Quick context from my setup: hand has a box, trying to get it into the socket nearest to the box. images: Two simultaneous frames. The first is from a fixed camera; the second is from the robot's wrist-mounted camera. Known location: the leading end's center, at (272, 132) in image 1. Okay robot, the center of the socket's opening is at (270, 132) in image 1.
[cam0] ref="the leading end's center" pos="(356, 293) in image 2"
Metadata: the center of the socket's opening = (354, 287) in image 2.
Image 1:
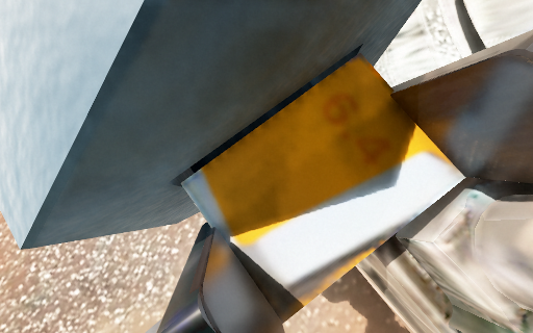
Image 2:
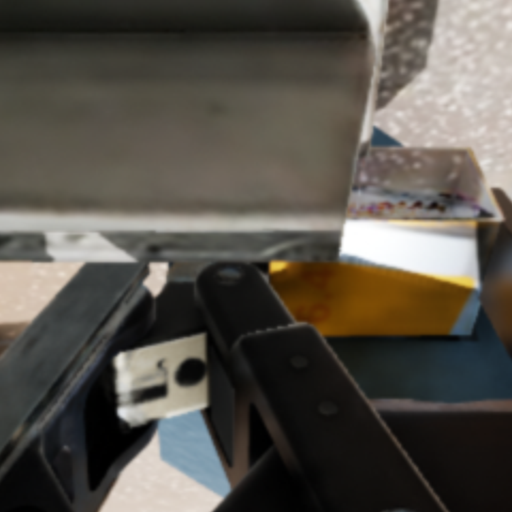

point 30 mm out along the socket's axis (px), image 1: (338, 217)
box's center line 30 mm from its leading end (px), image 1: (342, 221)
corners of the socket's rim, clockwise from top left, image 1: (167, 183), (363, 42), (329, 104), (208, 193)
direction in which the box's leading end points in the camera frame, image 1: [-0.60, -0.79, 0.11]
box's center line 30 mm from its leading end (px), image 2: (371, 197)
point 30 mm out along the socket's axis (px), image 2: (369, 196)
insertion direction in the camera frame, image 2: [-0.03, 0.80, 0.60]
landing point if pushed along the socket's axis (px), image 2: (355, 296)
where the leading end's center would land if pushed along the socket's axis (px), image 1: (270, 129)
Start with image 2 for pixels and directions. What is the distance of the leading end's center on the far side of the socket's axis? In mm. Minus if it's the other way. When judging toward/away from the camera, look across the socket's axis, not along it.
-2.6
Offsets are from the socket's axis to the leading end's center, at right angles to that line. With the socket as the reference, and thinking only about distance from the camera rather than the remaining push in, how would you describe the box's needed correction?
Further from the camera
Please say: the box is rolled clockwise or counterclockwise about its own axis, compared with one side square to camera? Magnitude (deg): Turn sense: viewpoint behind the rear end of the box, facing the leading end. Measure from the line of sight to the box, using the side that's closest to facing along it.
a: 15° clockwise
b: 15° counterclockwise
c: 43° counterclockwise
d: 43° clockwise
b
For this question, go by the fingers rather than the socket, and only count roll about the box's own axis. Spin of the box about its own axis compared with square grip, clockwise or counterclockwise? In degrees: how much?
counterclockwise, 2°
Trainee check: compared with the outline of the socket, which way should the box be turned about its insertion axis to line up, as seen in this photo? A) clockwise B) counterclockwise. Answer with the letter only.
A
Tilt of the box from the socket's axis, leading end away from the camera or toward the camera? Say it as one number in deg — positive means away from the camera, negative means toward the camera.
-3
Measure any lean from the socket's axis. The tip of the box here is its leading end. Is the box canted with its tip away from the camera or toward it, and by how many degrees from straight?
Tip toward the camera, 3°
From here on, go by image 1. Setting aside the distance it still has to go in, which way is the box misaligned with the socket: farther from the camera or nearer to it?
Nearer
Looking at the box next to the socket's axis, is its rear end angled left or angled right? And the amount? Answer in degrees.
left, 1°
